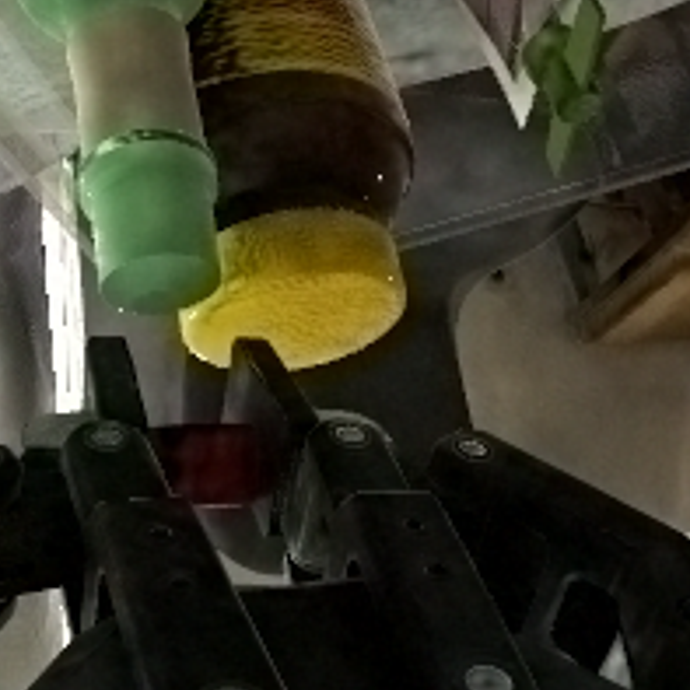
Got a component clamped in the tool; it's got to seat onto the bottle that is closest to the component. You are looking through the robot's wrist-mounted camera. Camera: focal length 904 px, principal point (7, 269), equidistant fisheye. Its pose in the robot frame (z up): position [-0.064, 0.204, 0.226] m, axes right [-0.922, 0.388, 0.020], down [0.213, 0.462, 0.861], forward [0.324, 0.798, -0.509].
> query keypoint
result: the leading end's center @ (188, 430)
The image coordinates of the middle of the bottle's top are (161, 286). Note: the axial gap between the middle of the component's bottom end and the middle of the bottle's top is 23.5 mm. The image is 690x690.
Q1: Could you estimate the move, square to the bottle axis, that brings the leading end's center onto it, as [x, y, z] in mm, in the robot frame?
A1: [0.0, -10.2, 0.0]
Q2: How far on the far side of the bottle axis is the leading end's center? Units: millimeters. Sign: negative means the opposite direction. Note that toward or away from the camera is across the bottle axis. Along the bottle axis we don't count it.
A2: +10
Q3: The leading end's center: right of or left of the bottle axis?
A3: Right
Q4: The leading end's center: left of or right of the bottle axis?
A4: Right
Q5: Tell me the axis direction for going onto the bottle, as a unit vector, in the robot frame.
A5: [0.00, 0.00, -1.00]
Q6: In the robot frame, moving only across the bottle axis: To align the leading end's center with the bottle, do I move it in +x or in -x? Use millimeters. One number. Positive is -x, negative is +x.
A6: 0
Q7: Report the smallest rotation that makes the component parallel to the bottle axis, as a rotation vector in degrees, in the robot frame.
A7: [13, -7, 0]
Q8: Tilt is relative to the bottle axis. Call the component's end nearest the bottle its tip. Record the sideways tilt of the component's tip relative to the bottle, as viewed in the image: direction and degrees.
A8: Right, 4°
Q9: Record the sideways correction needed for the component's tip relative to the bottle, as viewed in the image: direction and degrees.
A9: Left, 4°
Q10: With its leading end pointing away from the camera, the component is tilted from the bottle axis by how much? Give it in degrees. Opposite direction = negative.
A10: -14
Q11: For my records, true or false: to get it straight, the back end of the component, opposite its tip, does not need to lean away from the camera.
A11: True
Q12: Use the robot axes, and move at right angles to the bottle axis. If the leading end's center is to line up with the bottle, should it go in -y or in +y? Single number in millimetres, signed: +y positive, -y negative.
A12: -10
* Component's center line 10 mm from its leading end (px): (190, 488)
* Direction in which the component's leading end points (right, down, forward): [0.00, -0.96, 0.27]
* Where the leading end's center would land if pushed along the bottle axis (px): (175, 310)
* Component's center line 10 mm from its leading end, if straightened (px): (194, 485)
